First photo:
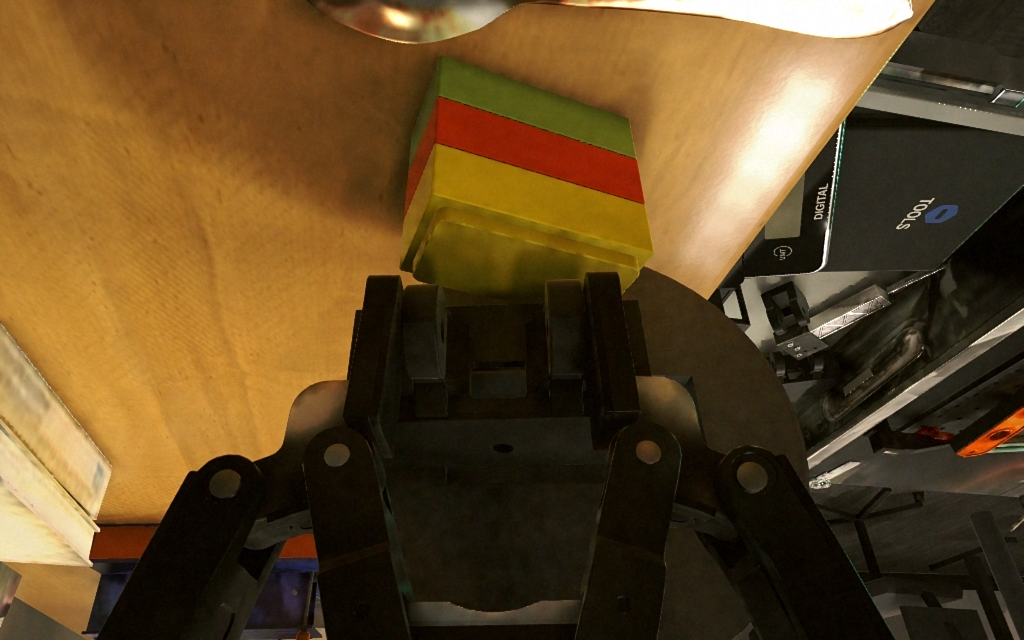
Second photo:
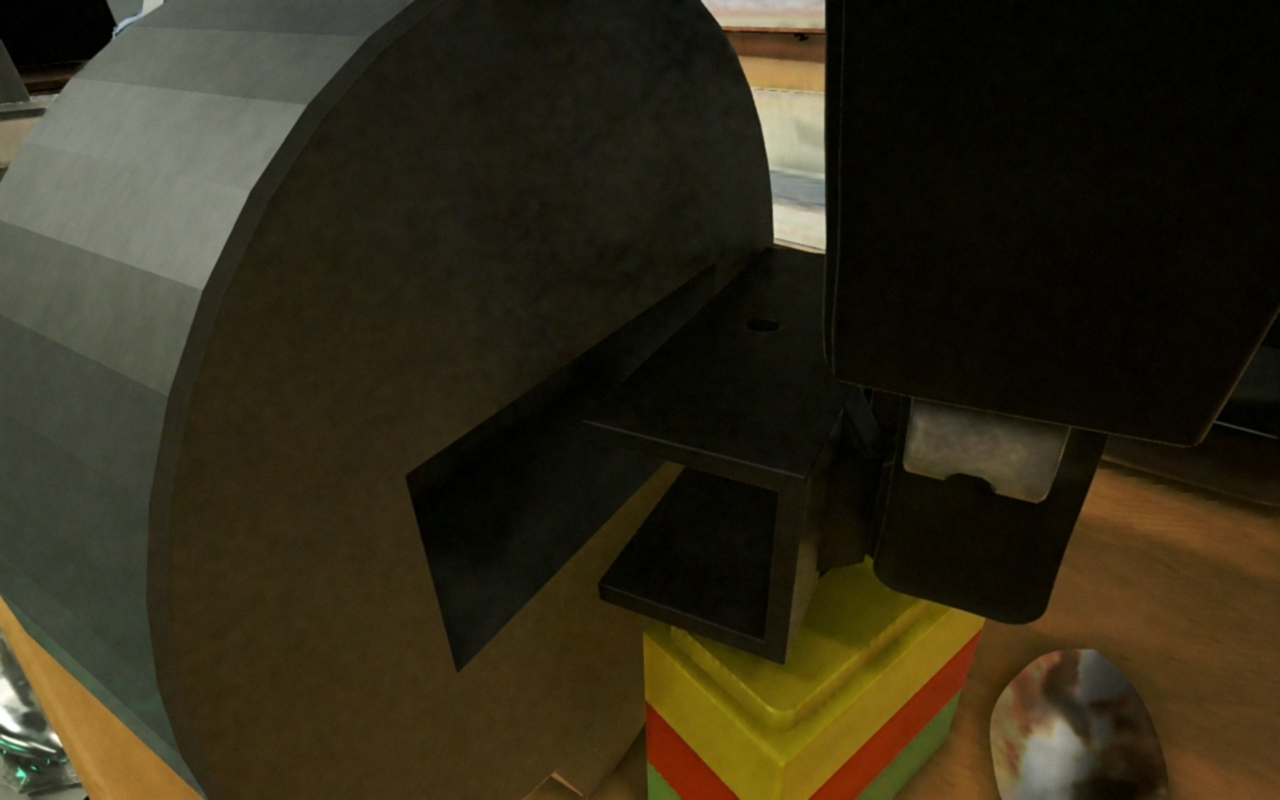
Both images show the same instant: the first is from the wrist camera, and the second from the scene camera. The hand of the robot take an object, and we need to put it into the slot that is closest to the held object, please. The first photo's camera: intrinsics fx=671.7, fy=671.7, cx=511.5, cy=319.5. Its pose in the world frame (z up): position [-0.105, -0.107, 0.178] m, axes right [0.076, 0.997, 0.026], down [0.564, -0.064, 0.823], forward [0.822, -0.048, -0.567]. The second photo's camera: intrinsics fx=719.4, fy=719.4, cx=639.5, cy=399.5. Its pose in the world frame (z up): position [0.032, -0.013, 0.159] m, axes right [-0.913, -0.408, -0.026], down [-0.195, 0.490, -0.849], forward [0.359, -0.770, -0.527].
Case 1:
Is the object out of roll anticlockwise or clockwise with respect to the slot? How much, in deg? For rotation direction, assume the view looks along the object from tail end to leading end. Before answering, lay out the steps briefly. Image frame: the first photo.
Across its leading end, its midline runs from [372, 417] to [633, 407]
Matched to the slot, that would run from [372, 418] to [633, 407]
So it's rolled about 0°
Answer: 0°
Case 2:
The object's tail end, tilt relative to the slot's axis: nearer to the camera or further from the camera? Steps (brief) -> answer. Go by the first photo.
Leading end at [502, 412]
50 mm back along its center line: [493, 315]
If it were straight, that would be at [515, 315]
The difference has a component of 4.7 px nearer to the camera
At about 3.54 px/mm, that's 4.7 / 3.54 = 1.3 mm
Its tail end leans asin(1.3 / 50) = 1° that way, so its leading end points further from the camera
Answer: nearer
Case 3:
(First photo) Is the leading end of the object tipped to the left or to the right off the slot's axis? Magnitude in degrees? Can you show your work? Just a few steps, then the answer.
Leading end at [502, 412]
50 mm back along its center line: [493, 315]
If it were straight, that would be at [515, 315]
The difference has a component of 21.0 px to the left
At about 4.29 px/mm, that's 21.0 / 4.29 = 4.9 mm
Its tail end leans asin(4.9 / 50) = 6° that way, so its leading end points to the right
Answer: right, 6°
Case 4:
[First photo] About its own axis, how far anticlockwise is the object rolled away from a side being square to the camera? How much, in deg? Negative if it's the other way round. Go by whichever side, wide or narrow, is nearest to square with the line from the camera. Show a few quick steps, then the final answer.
Across its leading end, its midline runs from [372, 417] to [633, 407]
Square to the camera, that would run from [372, 425] to [631, 400]
So it's rolled about 4° clockwise
Answer: -4
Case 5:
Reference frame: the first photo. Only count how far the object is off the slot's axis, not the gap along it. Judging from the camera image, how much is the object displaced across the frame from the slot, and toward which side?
22.3 mm toward the left
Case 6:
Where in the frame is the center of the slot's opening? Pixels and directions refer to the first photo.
[576, 426]
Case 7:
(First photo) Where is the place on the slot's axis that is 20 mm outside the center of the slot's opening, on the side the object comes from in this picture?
[587, 394]
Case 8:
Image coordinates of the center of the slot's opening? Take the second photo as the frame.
[605, 435]
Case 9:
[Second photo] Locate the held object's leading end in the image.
[690, 394]
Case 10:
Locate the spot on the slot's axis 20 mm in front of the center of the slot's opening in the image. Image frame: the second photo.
[712, 473]
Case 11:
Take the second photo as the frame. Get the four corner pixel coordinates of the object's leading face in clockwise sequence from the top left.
[579, 419], [761, 241], [752, 380], [595, 600]
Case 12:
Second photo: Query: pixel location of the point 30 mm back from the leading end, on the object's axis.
[851, 431]
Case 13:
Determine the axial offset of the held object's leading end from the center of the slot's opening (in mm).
3.8 mm
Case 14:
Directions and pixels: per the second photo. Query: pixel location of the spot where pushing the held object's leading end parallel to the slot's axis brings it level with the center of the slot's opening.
[673, 389]
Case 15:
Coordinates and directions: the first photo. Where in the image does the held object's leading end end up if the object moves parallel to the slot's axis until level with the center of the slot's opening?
[501, 418]
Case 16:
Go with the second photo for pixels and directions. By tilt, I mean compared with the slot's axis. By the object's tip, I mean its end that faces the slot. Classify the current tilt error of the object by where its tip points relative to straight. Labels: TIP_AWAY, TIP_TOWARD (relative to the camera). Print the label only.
TIP_TOWARD
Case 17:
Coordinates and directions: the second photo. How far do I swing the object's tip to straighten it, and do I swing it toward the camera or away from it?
5°, away from the camera
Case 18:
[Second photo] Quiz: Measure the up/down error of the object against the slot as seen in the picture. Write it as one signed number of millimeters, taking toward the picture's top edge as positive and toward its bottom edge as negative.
+11.6 mm
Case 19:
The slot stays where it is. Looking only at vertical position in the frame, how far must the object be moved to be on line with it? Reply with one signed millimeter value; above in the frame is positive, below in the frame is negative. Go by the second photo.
-11.6 mm
